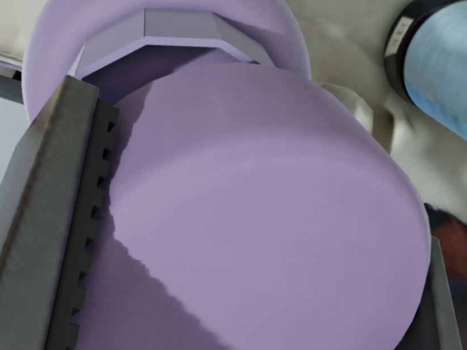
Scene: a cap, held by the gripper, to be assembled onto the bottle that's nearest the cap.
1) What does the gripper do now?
Swing the cap's rear end 6° to the left and 6° nearer to the camera, pivoting on its leading end. Shift the cap 6 mm to the left and 5 mm nearer to the camera. Then slide it straight on.
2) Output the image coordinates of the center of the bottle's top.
x=179, y=168
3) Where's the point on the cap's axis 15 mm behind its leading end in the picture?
x=240, y=264
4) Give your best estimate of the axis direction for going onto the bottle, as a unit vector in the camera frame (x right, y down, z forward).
[-0.14, -0.43, 0.89]
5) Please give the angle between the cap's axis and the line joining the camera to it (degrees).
36
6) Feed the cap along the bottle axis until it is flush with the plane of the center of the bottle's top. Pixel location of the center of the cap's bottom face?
x=215, y=188
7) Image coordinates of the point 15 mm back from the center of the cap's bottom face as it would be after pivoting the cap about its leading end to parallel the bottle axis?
x=230, y=258
